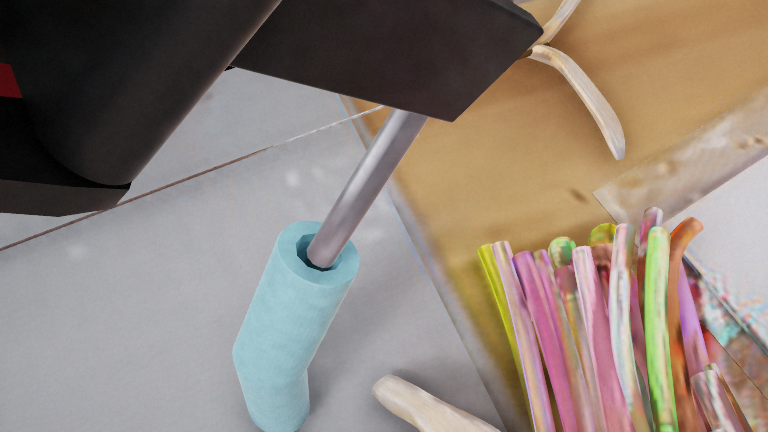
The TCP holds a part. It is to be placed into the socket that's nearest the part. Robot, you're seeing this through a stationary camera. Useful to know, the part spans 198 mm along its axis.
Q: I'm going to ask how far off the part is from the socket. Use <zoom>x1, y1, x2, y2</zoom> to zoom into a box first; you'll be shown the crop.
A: <zoom>200, 140, 390, 330</zoom>
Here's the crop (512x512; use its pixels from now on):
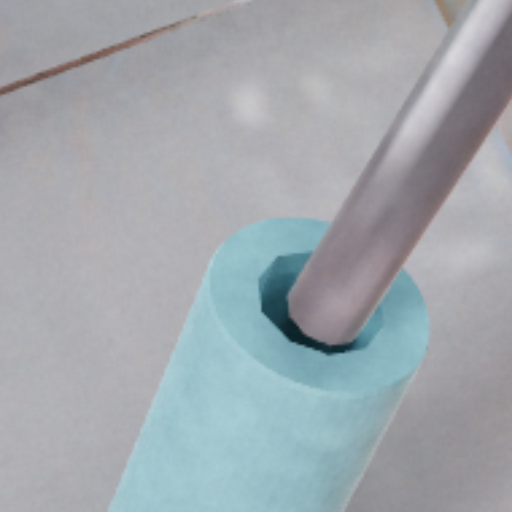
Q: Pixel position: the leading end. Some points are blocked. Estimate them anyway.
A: (324, 312)
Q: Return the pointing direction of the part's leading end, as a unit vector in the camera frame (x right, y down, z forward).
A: [-0.42, 0.62, 0.67]
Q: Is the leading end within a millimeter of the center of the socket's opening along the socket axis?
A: no
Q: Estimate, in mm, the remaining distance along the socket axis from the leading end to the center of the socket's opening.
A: 3.0 mm
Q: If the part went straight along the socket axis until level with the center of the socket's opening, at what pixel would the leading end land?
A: (313, 335)
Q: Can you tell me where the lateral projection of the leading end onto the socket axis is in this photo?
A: (331, 278)
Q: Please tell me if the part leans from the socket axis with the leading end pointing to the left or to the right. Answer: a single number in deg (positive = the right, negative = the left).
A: -5
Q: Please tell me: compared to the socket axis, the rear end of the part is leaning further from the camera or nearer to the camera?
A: nearer
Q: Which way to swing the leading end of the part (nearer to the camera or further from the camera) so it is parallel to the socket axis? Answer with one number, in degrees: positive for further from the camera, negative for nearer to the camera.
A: -2
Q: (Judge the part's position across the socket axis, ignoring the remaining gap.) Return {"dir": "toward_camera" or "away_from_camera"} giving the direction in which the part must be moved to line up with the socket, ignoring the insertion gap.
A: {"dir": "away_from_camera"}
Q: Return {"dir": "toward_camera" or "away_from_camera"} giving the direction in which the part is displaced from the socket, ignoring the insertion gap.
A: {"dir": "toward_camera"}
